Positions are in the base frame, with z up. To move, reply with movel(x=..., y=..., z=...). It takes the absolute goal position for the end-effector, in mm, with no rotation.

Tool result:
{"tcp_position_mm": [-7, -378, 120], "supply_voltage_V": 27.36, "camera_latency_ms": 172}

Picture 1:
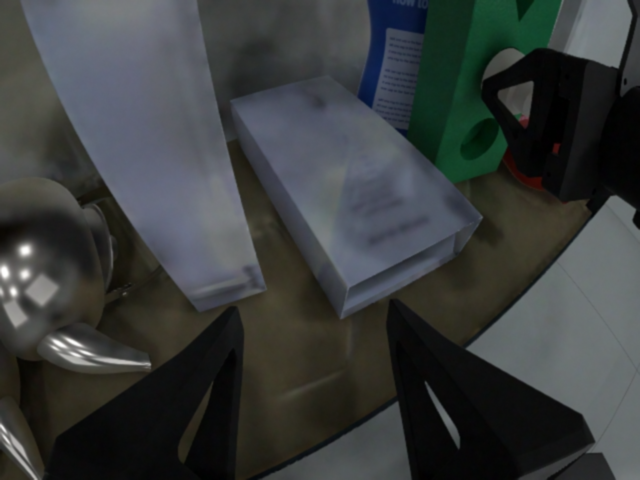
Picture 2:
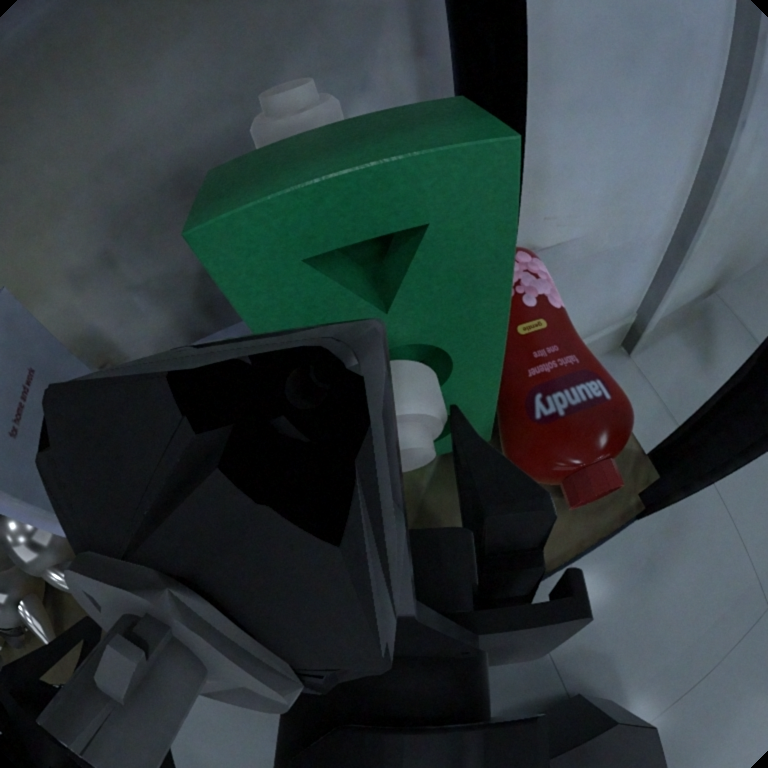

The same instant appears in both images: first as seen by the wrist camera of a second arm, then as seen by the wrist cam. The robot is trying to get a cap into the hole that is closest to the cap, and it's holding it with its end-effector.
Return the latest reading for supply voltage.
27.36 V
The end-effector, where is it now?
[-7, -378, 120]
